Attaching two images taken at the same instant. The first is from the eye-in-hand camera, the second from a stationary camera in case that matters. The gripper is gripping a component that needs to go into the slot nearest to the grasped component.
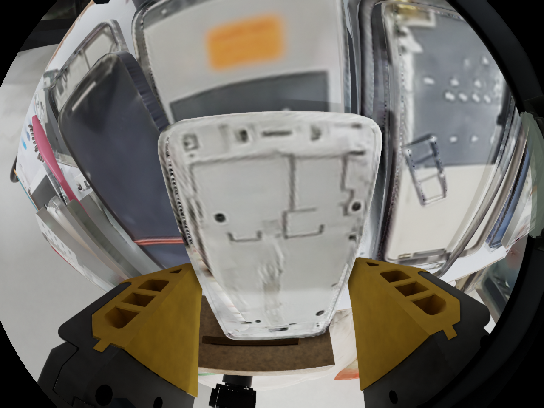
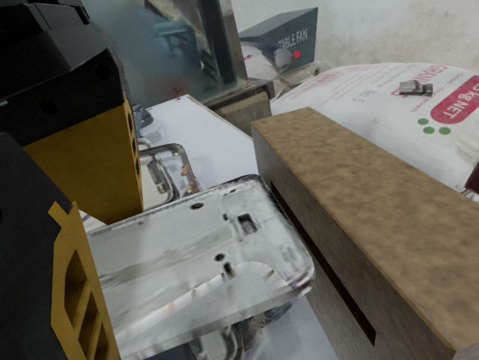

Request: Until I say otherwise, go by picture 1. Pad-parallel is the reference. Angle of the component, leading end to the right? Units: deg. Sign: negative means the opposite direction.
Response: 0
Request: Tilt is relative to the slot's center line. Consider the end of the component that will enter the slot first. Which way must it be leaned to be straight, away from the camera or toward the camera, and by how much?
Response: Away from the camera, 5°
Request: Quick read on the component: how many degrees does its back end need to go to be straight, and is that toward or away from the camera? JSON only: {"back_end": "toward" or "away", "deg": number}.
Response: {"back_end": "toward", "deg": 5}
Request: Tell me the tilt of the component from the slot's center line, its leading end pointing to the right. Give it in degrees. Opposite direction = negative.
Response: -2
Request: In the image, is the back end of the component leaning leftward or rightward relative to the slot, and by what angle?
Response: Rightward, 2°
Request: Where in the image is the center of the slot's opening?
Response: [249, 342]
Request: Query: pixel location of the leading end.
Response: [276, 336]
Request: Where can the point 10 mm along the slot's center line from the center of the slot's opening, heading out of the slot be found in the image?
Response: [247, 338]
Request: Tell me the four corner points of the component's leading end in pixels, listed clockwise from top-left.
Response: [233, 334], [319, 329], [320, 335], [232, 339]
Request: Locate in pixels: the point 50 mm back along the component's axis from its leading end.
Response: [275, 302]
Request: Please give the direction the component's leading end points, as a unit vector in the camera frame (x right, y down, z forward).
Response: [0.03, 0.86, 0.51]
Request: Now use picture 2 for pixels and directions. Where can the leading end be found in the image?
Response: [283, 214]
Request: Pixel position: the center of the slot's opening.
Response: [306, 237]
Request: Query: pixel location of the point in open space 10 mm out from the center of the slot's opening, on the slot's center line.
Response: [279, 246]
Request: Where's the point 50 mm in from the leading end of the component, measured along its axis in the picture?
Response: [168, 257]
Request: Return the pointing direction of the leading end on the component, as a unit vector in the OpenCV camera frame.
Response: [0.94, -0.35, 0.05]
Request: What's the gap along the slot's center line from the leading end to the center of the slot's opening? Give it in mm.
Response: 1.1 mm
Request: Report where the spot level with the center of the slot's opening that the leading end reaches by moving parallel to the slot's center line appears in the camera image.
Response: [285, 213]
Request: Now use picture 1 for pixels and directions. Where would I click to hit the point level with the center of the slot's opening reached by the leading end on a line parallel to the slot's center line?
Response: [276, 337]
